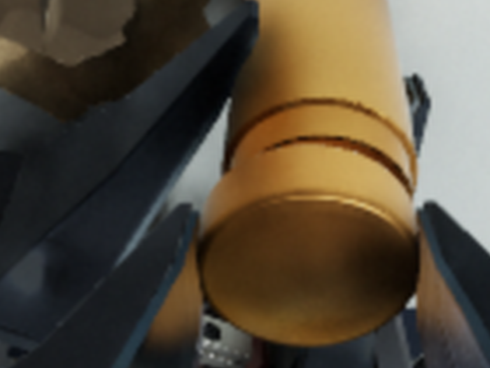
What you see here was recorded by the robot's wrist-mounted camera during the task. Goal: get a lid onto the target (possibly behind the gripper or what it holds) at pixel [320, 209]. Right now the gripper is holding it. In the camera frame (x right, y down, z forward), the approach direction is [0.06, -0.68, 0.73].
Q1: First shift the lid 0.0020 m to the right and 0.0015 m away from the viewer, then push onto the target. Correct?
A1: Yes. It's already straight, so go ahead.
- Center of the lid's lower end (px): (308, 230)
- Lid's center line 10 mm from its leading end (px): (308, 276)
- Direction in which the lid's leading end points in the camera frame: [0.06, -0.65, 0.75]
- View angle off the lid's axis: 43°
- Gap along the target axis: 0.0063 m
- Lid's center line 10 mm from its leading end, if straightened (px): (308, 278)
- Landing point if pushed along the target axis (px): (308, 202)
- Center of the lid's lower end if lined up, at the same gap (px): (321, 236)
